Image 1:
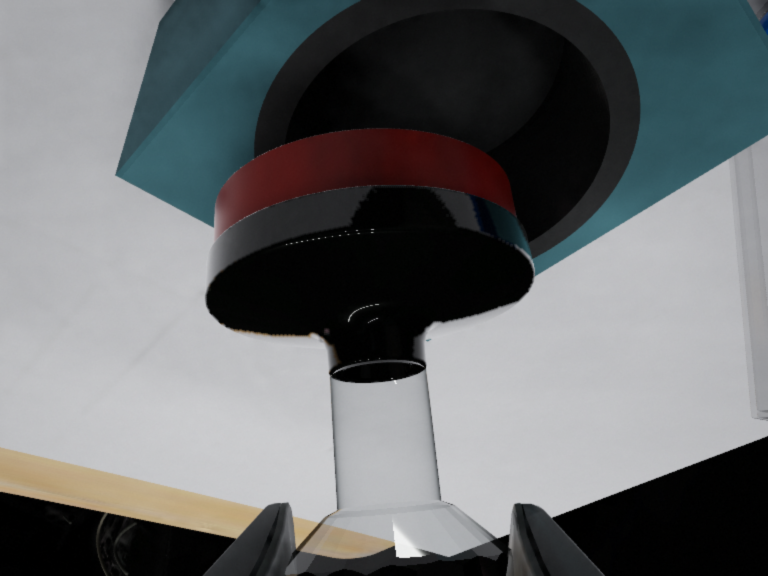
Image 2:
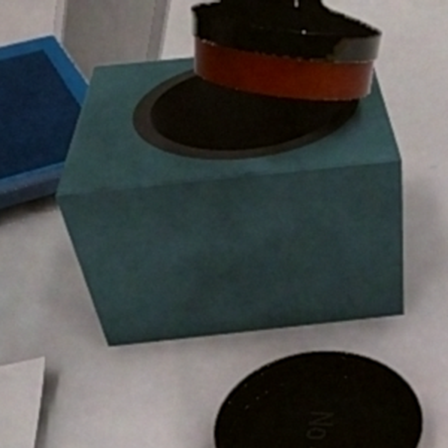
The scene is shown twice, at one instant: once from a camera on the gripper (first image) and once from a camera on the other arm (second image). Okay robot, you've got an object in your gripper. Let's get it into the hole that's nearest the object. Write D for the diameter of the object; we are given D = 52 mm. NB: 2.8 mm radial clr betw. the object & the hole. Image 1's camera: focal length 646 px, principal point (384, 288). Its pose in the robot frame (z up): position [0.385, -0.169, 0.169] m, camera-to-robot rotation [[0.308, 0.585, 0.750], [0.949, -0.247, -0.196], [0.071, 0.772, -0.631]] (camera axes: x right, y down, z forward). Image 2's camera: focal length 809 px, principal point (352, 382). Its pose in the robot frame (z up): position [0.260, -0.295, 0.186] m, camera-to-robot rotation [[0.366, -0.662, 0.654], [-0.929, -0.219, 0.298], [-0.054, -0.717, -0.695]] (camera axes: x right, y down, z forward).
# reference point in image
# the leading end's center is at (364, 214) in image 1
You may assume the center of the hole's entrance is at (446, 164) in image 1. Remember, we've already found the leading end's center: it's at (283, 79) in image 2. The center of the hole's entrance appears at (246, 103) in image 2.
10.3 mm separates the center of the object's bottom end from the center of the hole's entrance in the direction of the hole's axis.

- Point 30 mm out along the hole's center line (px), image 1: (472, 294)
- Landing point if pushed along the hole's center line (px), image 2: (287, 114)
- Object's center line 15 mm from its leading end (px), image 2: (287, 22)

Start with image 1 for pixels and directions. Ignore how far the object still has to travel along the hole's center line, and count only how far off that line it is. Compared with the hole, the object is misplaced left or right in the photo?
Left

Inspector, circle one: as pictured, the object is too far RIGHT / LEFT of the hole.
Left

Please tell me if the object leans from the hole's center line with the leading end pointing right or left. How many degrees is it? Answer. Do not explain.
Right, 1°
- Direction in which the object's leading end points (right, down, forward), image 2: [-0.13, 0.86, 0.49]
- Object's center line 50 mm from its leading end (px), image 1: (391, 526)

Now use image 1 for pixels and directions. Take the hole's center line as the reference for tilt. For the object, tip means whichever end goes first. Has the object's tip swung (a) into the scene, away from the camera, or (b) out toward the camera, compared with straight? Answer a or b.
b

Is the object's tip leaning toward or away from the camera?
It's leaning toward the camera.
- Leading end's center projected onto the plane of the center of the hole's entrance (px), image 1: (361, 174)
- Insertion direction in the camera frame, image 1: [-0.07, -0.77, 0.63]
